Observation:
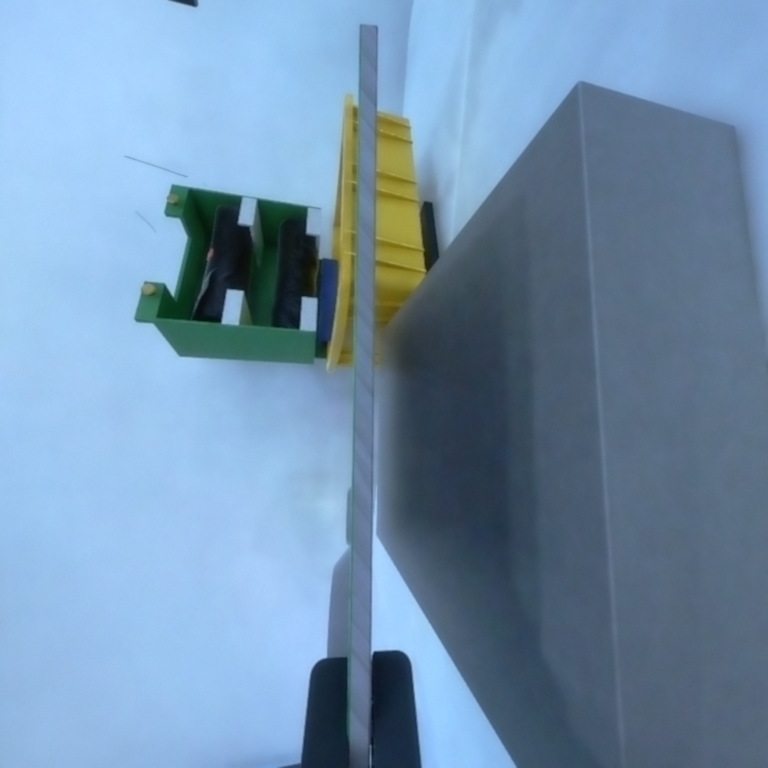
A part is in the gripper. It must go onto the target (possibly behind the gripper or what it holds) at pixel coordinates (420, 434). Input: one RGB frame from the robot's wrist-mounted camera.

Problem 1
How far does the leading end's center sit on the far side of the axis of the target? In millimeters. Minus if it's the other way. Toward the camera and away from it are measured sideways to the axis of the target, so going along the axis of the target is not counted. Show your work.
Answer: Leading end at (365, 426), target at (420, 434)
Gap along the axis ≈ 35.7 mm
Pushed straight on, it lands at (429, 427)
Its miss has a component of 8.6 px closer to the camera
Scale that way ≈ 0.6 px/mm
Offset = 8.6 / 0.6 = 14.3 mm
Final answer: -14.3
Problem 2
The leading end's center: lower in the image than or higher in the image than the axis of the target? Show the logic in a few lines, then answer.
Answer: Leading end at (365, 426), target at (420, 434)
Gap along the axis ≈ 35.7 mm
Pushed straight on, it lands at (429, 427)
Its miss has a component of 6.8 px up in the image
Scale that way ≈ 1.77 px/mm
Offset = 6.8 / 1.77 = 3.8 mm
Final answer: higher
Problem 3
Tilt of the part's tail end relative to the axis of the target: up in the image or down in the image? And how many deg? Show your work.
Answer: Leading end at (365, 426)
10 mm back along its center line: (346, 426)
If it were straight, that would be at (346, 425)
The difference has a component of 0.2 px down in the image
At about 1.94 px/mm, that's 0.2 / 1.94 = 0.1 mm
Its tail end leans asin(0.1 / 10) = 1° that way, so its leading end points up in the image
Final answer: 1° down
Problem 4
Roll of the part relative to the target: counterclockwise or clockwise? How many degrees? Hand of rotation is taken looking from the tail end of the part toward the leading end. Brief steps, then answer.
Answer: Across its leading end, its midline runs from (362, 607) to (367, 264)
Matched to the target, that would run from (362, 608) to (367, 265)
So it's rolled about 1° clockwise
Final answer: 1° clockwise
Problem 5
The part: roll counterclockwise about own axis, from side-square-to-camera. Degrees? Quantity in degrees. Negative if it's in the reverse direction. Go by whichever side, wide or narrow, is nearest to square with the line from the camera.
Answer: -1
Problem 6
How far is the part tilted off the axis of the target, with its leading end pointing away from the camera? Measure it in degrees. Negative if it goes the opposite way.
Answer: -9
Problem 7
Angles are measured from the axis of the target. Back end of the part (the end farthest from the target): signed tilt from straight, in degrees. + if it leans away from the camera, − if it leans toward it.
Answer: 9°
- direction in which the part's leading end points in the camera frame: [1.00, 0.01, 0.07]
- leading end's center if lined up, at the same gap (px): (360, 433)
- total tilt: 9°
